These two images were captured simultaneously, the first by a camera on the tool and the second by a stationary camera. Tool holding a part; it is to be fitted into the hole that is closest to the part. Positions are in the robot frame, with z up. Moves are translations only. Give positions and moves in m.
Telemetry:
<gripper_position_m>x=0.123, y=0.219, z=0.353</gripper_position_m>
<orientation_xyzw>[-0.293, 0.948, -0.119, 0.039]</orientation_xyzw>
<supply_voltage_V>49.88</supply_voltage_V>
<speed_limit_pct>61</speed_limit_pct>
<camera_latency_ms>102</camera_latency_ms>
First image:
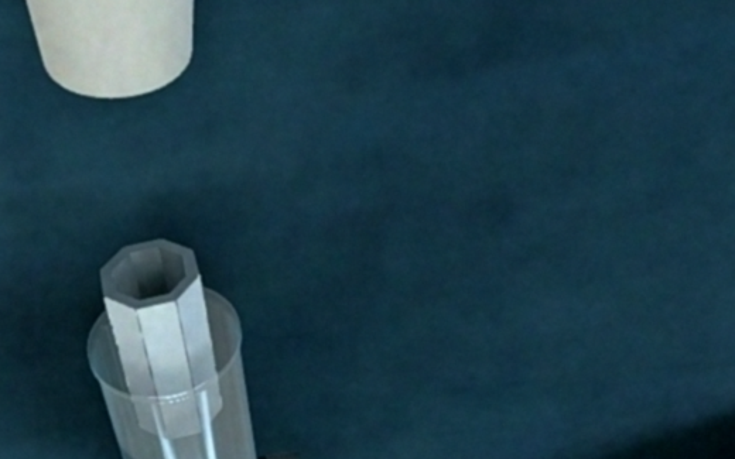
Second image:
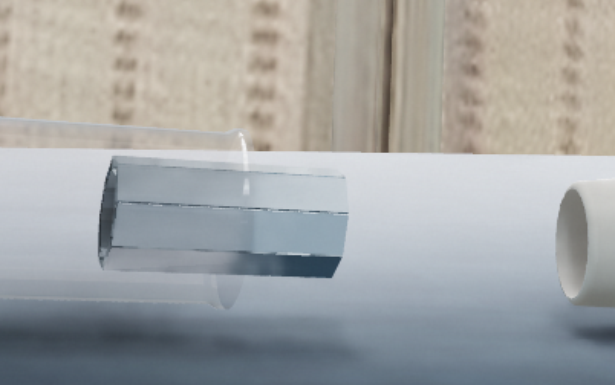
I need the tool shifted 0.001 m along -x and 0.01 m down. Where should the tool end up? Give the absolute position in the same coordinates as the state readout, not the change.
x=0.122, y=0.219, z=0.343
